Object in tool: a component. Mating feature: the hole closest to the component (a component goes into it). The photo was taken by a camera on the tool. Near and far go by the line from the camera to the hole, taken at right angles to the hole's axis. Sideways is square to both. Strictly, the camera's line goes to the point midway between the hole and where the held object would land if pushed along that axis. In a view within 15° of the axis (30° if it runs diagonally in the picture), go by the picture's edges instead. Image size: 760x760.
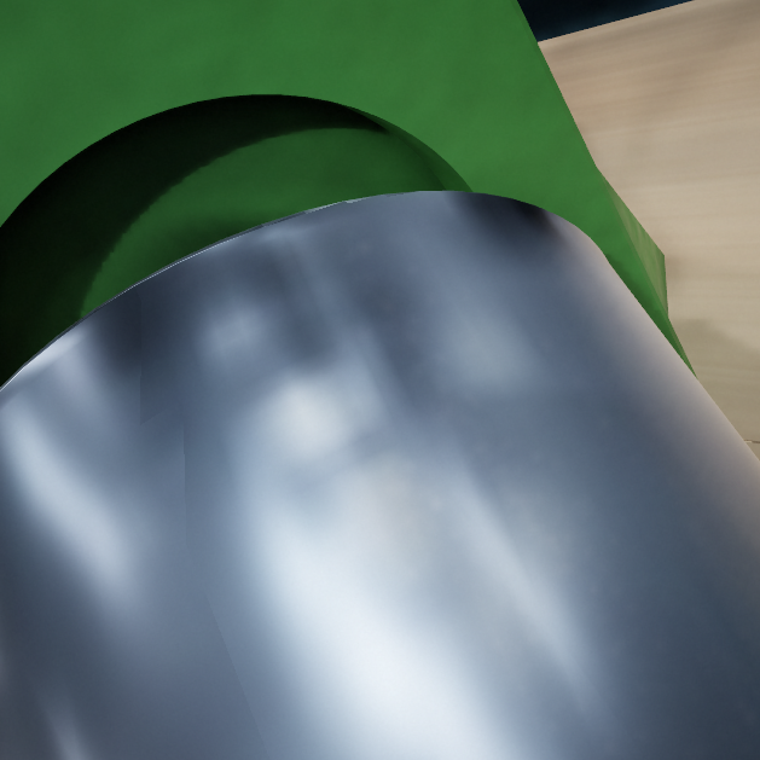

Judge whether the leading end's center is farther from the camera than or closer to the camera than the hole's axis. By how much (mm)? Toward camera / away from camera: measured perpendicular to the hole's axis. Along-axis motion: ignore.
0.7 mm farther
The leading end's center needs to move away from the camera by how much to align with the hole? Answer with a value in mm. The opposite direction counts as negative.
-0.7
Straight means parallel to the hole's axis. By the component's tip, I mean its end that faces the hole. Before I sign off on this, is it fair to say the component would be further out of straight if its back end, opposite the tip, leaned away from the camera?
Yes
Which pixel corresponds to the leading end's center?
[332, 487]
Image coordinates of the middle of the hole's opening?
[280, 395]
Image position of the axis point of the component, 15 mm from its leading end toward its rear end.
[391, 608]
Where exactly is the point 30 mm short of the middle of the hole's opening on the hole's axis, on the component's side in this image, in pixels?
[364, 537]
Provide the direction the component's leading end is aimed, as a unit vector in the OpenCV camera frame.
[-0.44, -0.69, 0.57]
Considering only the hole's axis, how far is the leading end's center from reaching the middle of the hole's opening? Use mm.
20.5 mm
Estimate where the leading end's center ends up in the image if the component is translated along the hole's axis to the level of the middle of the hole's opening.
[281, 400]
